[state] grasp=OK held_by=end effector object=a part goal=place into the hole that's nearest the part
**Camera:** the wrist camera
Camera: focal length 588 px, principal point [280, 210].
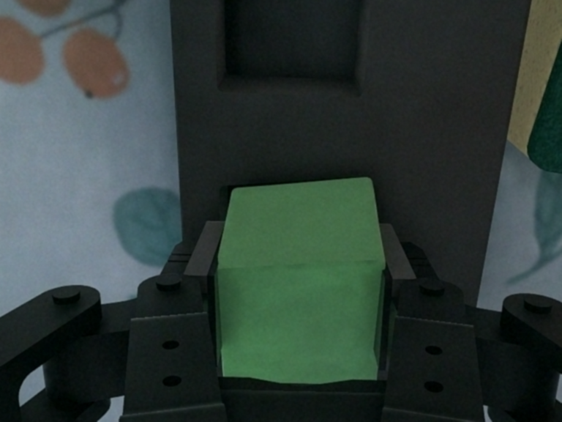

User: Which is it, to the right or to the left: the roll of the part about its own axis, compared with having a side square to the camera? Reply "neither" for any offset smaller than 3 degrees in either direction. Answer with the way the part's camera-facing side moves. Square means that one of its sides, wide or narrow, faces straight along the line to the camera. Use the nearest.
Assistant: neither

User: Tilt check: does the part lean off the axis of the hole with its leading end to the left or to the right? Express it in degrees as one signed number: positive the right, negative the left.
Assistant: 0.6

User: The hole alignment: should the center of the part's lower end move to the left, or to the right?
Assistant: left

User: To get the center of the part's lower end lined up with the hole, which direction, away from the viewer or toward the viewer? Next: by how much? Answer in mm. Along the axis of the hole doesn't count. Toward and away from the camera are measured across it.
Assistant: 2.5 mm away

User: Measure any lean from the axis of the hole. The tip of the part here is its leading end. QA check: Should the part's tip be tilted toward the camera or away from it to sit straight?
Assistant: The tip should be tilted 5.8° away from the camera.

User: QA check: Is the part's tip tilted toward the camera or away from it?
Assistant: The tip is tilted 5.8° toward the camera.

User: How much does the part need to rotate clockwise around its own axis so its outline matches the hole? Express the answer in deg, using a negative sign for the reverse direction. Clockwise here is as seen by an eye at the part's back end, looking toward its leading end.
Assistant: 1.5

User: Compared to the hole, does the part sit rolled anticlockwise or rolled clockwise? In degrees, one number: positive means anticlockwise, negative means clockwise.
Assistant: 1.5

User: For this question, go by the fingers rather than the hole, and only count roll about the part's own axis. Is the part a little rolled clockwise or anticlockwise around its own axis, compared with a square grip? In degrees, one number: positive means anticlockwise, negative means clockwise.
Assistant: 0.7
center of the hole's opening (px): [286, 238]
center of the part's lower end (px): [300, 235]
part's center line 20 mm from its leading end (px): [301, 277]
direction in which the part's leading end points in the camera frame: [0.02, -0.49, 0.87]
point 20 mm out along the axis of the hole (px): [286, 273]
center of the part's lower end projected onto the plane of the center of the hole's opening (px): [300, 231]
